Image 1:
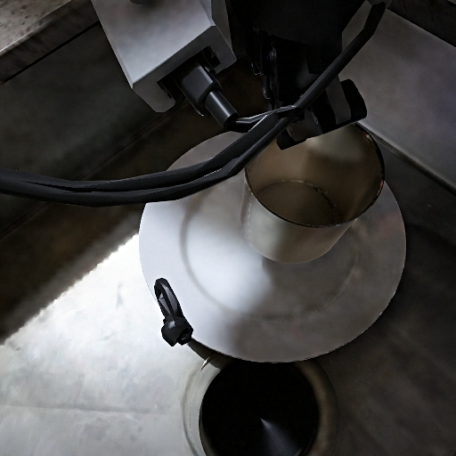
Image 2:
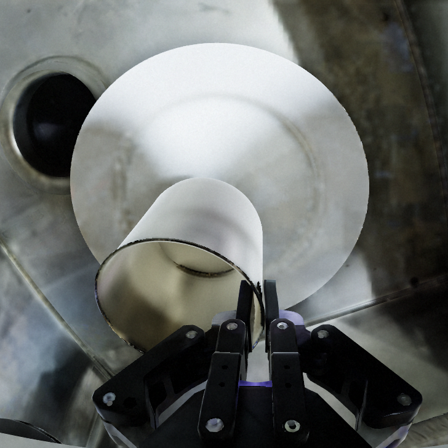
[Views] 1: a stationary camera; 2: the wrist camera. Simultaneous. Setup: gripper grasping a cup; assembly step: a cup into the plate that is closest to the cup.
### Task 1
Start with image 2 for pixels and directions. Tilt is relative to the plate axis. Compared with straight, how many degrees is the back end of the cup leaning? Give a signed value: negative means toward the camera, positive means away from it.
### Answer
+7.3°

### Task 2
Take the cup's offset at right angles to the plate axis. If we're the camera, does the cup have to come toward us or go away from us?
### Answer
toward us

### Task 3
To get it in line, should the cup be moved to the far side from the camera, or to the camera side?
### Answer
To the camera side, 13.5 mm.

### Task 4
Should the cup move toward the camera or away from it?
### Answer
toward
